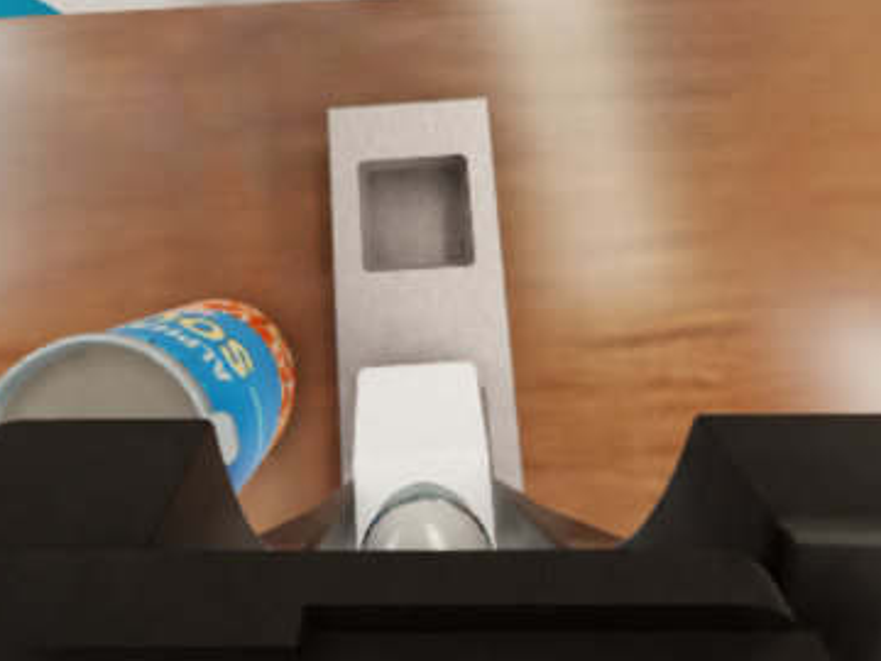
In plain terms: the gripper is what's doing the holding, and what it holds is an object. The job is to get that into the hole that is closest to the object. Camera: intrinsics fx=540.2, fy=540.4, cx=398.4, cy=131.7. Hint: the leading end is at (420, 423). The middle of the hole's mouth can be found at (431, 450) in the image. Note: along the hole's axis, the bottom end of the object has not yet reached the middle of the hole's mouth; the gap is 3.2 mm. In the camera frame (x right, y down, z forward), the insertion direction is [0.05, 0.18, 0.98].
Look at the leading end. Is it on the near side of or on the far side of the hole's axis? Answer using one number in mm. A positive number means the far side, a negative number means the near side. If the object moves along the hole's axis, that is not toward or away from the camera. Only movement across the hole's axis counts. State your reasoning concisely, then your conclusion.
Leading end at (420, 423), hole at (431, 450)
Gap along the axis ≈ 3.2 mm
Pushed straight in, it lands at (420, 420)
Its miss has a component of 29.9 px to the near side
Scale that way ≈ 3.35 px/mm
Offset = 29.9 / 3.35 = 8.9 mm
=> -8.9

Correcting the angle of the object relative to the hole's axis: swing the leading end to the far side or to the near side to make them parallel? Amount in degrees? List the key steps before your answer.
If it were straight, the object would be seen about 18° from end-on
It's seen about 22° from end-on
Its tail end leans 22 - 18 = 4° to the far side, so its leading end points to the near side
=> 4° to the far side

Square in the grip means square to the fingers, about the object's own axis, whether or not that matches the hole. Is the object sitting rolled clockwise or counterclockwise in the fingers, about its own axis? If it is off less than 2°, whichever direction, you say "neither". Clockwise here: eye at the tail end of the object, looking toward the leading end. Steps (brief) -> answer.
Across its leading end, its midline runs from (361, 427) to (478, 420)
Square in the fingers, that would run from (361, 424) to (478, 423)
So it's rolled about 3° counterclockwise
=> counterclockwise
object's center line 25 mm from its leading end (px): (422, 463)
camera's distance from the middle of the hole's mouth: 20.2 cm
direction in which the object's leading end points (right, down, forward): [0.02, 0.11, 0.99]
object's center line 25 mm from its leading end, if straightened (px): (418, 456)
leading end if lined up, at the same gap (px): (431, 454)
